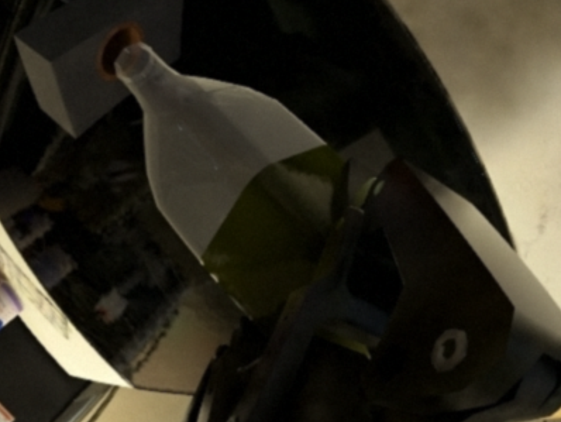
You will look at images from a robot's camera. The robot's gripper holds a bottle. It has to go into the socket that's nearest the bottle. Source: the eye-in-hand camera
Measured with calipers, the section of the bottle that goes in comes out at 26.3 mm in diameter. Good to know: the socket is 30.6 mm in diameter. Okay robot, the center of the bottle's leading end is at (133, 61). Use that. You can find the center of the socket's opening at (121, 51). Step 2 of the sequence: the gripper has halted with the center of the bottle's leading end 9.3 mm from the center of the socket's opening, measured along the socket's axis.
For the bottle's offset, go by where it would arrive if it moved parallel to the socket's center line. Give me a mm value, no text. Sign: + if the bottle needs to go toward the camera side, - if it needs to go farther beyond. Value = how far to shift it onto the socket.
3
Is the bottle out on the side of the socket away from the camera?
Yes
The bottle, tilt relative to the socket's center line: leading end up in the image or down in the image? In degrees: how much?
Up, 11°
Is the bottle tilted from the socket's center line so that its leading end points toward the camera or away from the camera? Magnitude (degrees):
Away, 12°
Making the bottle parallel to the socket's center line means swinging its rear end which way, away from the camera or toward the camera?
Away
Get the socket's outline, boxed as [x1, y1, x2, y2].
[101, 27, 140, 75]
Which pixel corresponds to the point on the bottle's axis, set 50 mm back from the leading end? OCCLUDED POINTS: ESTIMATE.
(179, 111)
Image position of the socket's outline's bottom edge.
(108, 74)
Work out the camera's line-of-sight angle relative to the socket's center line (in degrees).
51°
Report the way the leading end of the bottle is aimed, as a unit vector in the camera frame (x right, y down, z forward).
[-0.67, -0.66, 0.34]
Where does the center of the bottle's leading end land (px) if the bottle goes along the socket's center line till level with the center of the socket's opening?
(123, 55)
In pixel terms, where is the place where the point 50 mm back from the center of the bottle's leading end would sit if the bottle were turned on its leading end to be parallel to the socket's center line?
(199, 100)
